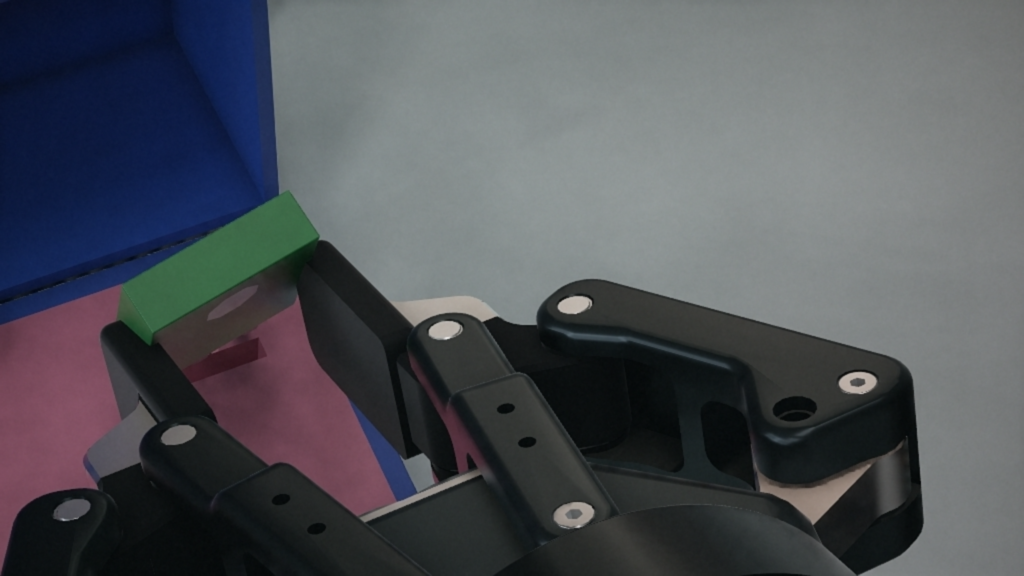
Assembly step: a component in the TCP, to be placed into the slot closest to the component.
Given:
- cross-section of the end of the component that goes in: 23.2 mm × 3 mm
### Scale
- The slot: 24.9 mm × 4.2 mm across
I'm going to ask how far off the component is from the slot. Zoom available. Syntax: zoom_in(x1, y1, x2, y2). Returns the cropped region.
zoom_in(0, 100, 420, 520)
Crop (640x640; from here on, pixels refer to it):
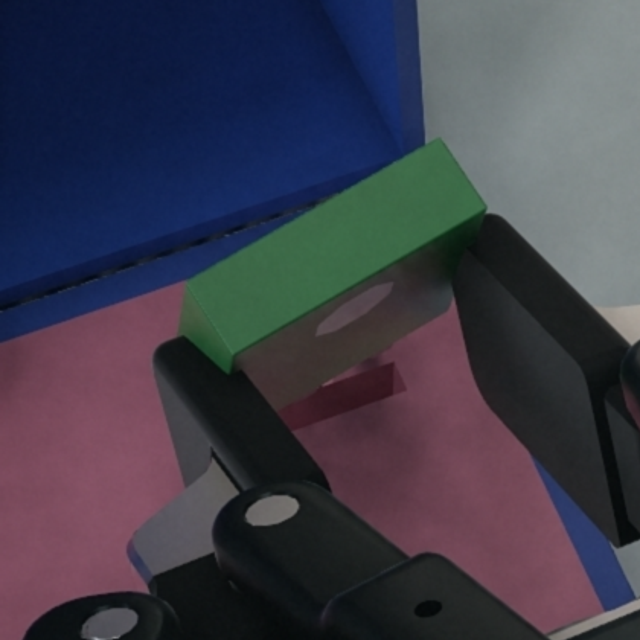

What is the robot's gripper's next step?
Tilt the component's back end 5° to the left and 12° away from the viewer, pivoting on its lower end. Roll it 11° clockwise, as seen from its back end. Move the component 2 mm toward the viewer. Then guide it straight in.

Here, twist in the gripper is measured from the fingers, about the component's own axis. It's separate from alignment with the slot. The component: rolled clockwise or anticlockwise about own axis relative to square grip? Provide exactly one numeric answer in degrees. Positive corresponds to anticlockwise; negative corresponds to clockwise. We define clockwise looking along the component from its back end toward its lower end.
9

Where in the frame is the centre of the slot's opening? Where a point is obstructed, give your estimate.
[298, 412]

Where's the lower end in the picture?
[296, 396]

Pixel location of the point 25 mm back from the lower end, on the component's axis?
[314, 330]

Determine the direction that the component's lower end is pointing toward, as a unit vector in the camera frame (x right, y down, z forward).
[-0.20, 0.31, 0.93]

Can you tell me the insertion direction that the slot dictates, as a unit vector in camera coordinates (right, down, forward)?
[-0.10, 0.49, 0.87]

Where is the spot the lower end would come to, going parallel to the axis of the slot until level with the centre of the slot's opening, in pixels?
[296, 398]

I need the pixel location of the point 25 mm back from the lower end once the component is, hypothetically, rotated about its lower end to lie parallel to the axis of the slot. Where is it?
[294, 287]
